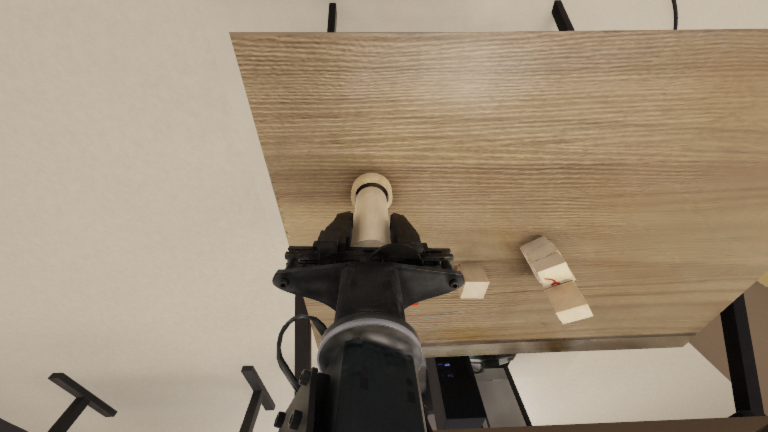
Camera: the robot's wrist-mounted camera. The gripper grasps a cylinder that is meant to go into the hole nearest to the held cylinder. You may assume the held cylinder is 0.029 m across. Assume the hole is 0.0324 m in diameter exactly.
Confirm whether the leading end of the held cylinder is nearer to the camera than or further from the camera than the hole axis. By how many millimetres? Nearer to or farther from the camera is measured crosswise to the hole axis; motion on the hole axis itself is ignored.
0 mm
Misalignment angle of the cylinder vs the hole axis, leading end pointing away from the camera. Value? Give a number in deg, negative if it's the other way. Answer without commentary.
5
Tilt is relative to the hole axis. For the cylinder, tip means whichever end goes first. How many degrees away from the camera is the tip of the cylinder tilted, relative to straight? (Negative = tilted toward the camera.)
5°
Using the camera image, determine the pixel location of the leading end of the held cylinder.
[371, 200]
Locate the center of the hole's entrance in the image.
[371, 197]
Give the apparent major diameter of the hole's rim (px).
34
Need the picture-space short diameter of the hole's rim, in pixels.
29
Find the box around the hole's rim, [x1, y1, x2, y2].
[355, 182, 388, 212]
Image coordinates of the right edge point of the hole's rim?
[388, 198]
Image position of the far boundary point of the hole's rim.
[371, 212]
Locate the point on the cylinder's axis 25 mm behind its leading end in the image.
[371, 212]
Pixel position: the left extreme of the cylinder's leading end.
[356, 200]
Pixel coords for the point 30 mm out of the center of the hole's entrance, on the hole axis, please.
[371, 214]
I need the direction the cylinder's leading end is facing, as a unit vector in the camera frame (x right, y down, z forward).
[-0.04, -0.47, 0.88]
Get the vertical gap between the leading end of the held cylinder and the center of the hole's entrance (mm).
5
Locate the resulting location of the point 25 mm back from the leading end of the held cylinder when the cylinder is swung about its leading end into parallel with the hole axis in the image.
[371, 214]
